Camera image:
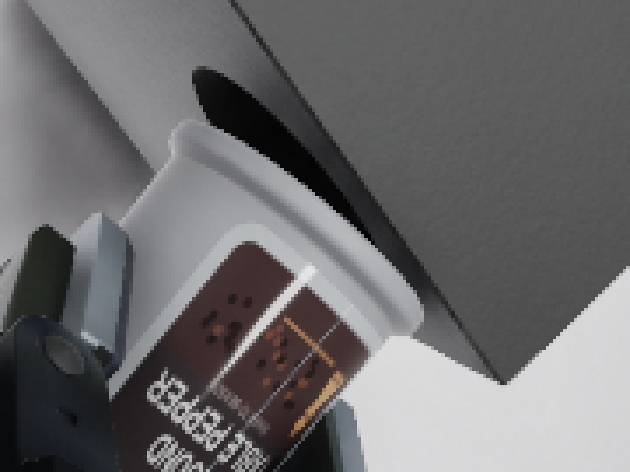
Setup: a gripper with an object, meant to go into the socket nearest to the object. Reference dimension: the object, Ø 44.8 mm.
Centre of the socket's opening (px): [286, 180]
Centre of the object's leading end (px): [303, 217]
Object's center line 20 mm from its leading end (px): [213, 324]
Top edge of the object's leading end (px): [185, 117]
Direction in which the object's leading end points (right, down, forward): [0.64, -0.74, 0.21]
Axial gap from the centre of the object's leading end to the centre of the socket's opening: 4.8 mm
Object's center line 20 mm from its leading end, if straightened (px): [198, 308]
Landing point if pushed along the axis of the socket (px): [327, 196]
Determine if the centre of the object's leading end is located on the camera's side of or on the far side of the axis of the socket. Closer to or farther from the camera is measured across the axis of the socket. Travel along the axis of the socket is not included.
Camera's side
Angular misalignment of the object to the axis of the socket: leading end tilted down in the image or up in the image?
Up
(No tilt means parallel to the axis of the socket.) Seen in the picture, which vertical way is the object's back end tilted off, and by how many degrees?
Down, 9.2°
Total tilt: 9.6 deg
